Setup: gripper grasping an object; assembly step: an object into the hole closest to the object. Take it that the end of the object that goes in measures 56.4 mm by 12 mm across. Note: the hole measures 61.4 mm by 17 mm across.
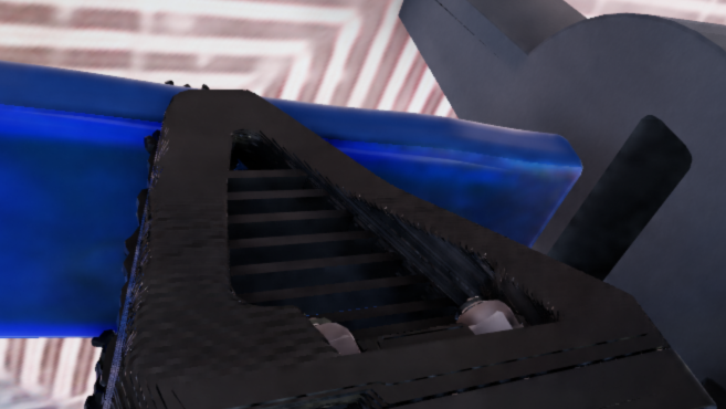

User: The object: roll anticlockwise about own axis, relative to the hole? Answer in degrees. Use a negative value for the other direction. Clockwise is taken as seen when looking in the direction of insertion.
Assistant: 0
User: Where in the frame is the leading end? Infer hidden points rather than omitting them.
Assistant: (519, 240)
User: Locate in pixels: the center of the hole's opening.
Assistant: (601, 230)
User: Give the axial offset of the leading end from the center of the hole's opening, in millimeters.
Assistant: 24 mm
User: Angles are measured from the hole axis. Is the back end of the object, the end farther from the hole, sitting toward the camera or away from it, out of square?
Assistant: Away from it
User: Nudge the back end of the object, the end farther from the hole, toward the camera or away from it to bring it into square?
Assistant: Toward the camera
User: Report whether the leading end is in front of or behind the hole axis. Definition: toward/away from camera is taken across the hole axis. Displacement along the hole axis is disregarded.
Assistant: behind
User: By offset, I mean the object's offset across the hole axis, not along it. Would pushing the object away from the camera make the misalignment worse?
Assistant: Yes
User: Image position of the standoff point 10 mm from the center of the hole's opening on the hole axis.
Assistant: (572, 232)
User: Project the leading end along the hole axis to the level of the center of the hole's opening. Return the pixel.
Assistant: (592, 233)
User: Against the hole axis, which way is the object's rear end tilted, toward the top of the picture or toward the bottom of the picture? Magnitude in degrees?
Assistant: up, 7°
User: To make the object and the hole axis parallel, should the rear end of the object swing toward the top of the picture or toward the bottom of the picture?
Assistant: down
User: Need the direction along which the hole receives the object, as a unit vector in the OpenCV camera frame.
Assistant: [0.81, -0.02, 0.58]
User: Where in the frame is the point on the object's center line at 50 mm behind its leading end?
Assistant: (312, 228)
